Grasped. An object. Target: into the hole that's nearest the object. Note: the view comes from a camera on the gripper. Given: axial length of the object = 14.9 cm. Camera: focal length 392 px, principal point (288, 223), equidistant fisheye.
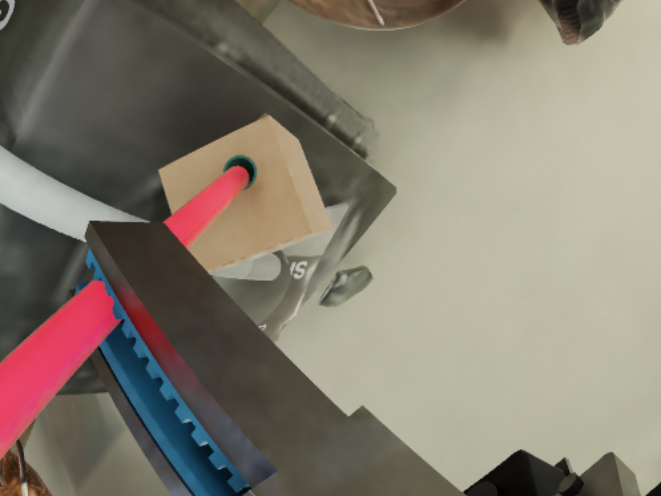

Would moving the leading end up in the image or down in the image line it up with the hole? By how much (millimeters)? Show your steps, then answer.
Leading end at (237, 178), hole at (239, 172)
Gap along the axis ≈ 4.1 mm
Pushed straight in, it lands at (241, 179)
Its miss has a component of 5.5 px down in the image
Scale that way ≈ 2.42 px/mm
Offset = 5.5 / 2.42 = 2.3 mm
Answer: 2.3 mm up
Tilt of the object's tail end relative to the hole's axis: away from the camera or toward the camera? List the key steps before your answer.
Leading end at (237, 178)
50 mm back along its center line: (195, 215)
If it were straight, that would be at (171, 160)
The difference has a component of 33.1 px toward the camera
At about 2.99 px/mm, that's 33.1 / 2.99 = 11.1 mm
Its tail end leans asin(11.1 / 50) = 13° that way, so its leading end points away from the camera
Answer: toward
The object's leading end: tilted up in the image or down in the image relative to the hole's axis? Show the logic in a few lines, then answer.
Leading end at (237, 178)
50 mm back along its center line: (195, 215)
If it were straight, that would be at (171, 160)
The difference has a component of 45.9 px down in the image
At about 3.51 px/mm, that's 45.9 / 3.51 = 13.1 mm
Its tail end leans asin(13.1 / 50) = 15° that way, so its leading end points up in the image
Answer: up
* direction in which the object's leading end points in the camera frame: [0.12, -0.32, 0.94]
